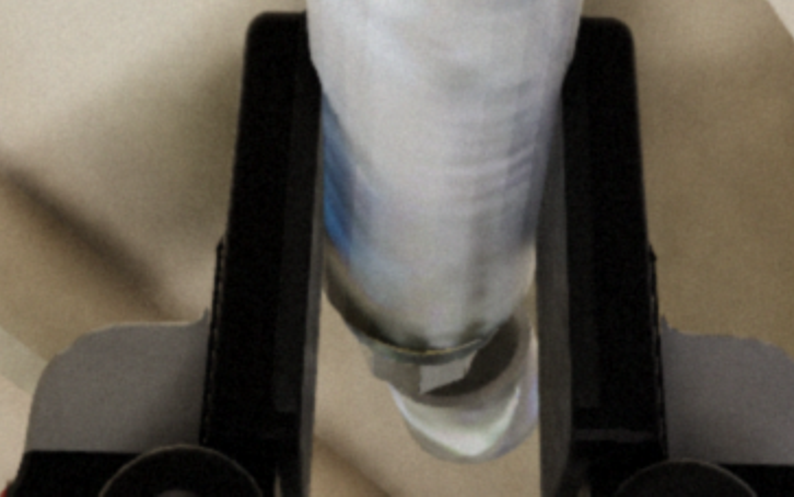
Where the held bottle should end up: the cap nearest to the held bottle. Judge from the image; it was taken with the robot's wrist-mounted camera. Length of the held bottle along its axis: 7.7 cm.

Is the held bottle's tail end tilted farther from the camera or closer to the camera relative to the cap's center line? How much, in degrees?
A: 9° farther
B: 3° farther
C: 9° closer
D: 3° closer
C
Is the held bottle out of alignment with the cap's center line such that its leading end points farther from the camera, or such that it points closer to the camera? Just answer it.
Farther
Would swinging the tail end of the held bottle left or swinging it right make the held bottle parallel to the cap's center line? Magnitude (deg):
Left, 12°
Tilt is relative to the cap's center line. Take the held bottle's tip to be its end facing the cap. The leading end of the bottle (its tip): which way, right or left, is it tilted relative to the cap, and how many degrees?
Left, 12°
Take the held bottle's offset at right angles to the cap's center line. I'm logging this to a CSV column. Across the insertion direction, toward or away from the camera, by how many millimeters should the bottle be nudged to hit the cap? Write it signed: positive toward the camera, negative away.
-4.1
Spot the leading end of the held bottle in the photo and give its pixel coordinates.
[418, 336]
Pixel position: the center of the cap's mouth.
[453, 338]
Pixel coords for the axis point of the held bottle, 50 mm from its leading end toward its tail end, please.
[441, 27]
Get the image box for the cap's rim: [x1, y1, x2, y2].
[390, 283, 519, 397]
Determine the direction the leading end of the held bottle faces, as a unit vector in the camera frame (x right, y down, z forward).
[-0.05, 0.64, 0.77]
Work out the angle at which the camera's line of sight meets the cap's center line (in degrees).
35°
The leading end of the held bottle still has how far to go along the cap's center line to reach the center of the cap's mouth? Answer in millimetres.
8.4 mm
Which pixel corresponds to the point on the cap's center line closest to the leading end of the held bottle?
[438, 295]
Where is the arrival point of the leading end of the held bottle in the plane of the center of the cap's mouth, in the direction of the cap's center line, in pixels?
[434, 378]
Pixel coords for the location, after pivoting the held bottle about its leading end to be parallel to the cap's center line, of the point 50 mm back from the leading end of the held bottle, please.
[290, 1]
